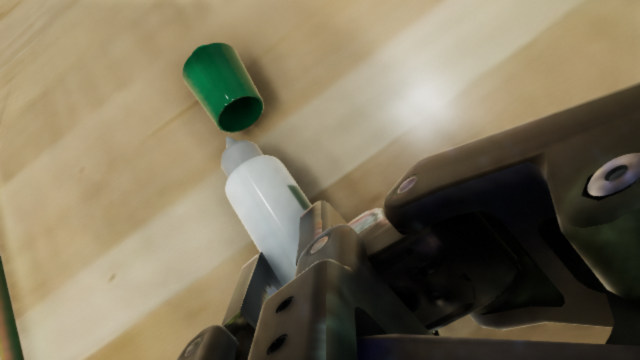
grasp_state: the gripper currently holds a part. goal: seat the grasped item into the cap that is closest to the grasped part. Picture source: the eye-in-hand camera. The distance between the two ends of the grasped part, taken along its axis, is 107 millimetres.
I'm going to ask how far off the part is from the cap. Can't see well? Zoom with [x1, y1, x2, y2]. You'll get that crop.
[120, 50, 330, 260]
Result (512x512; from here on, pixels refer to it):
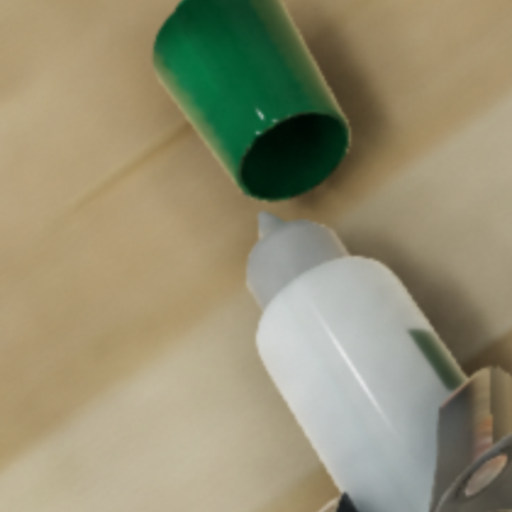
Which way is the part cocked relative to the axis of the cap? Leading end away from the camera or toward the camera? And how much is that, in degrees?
toward, 1°
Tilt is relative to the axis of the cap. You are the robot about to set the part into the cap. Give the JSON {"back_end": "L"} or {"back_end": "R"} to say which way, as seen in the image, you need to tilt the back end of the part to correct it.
{"back_end": "L"}
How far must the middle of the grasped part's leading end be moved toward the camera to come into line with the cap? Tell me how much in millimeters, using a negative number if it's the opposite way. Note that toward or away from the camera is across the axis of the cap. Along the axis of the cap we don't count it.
0
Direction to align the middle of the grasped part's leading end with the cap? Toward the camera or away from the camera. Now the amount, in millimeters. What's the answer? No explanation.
0 mm
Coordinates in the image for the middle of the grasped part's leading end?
x=262, y=214
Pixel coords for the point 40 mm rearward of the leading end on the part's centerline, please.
x=432, y=478
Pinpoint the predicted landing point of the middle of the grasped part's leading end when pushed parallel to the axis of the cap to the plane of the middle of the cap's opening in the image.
x=246, y=187
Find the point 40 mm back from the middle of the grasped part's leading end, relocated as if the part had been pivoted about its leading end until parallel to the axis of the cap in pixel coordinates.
x=422, y=482
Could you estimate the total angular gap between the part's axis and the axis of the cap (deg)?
2°
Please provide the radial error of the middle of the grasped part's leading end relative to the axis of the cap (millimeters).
7 mm
